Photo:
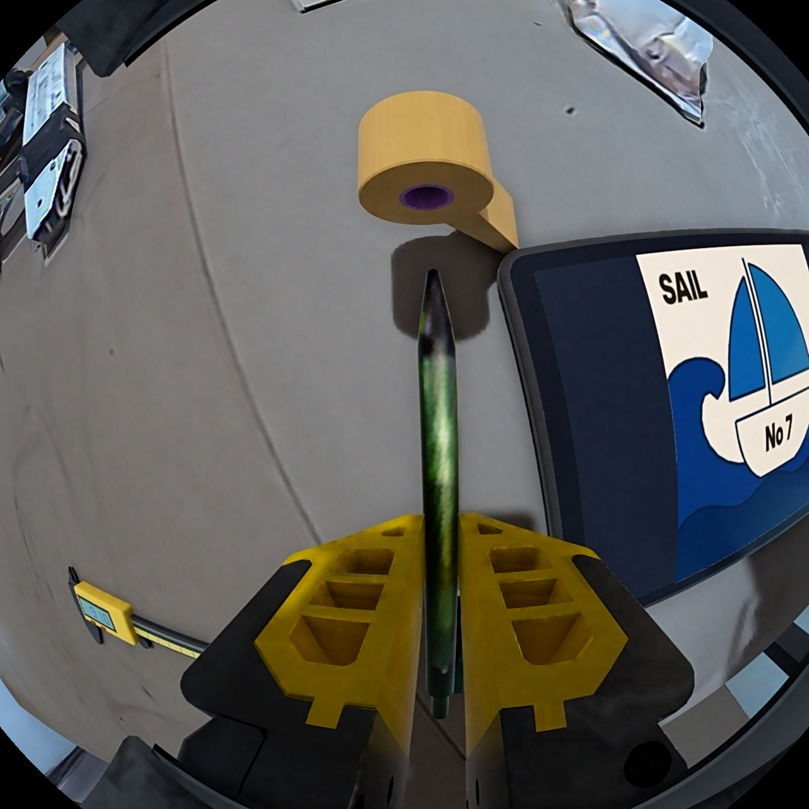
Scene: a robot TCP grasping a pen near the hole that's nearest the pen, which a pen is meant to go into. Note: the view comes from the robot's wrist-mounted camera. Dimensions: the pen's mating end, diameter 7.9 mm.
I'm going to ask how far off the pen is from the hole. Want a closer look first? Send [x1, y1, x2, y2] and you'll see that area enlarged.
[300, 120, 550, 370]
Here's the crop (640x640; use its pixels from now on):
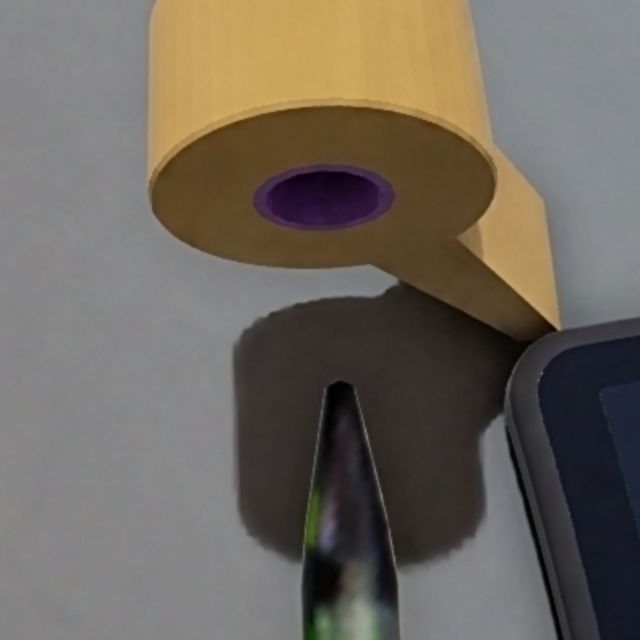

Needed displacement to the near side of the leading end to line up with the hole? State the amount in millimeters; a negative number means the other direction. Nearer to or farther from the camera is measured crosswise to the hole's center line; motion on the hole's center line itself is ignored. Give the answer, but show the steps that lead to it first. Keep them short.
Leading end at [339, 378], hole at [323, 199]
Gap along the axis ≈ 19.0 mm
Pushed straight in, it lands at [328, 213]
Its miss has a component of 14.0 px to the far side
Scale that way ≈ 4.48 px/mm
Offset = 14.0 / 4.48 = 3.1 mm
So: 3.1

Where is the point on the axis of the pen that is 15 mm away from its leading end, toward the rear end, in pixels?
[347, 525]

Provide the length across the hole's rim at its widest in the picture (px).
116

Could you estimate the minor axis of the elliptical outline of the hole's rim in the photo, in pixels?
54

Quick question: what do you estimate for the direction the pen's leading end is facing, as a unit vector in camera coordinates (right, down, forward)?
[-0.04, -1.00, -0.06]

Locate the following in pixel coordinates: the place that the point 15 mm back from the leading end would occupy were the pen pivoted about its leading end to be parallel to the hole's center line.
[346, 525]

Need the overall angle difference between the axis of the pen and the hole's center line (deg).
0
